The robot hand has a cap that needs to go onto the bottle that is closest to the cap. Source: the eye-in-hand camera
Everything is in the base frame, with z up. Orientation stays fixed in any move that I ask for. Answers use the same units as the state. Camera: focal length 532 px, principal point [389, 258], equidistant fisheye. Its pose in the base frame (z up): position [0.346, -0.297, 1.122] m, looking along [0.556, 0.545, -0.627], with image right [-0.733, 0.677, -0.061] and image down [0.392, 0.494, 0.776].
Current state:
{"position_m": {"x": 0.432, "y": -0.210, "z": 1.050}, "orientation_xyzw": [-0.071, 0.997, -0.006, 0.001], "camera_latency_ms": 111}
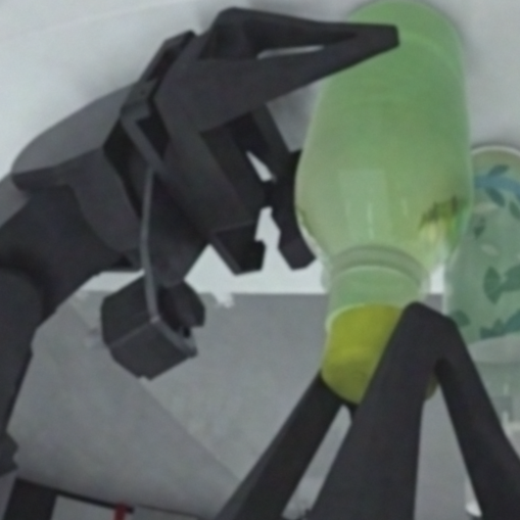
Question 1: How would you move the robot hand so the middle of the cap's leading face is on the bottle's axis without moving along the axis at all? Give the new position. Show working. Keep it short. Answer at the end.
Now at {"x": 0.432, "y": -0.210, "z": 1.050}
Move by {"x": 0.007, "y": 0.001, "z": 0.000}
x: 0.432 + 0.007 = 0.439
y: -0.210 + 0.001 = -0.209
z: 1.050 + 0.000 = 1.050
Answer: {"x": 0.439, "y": -0.209, "z": 1.050}
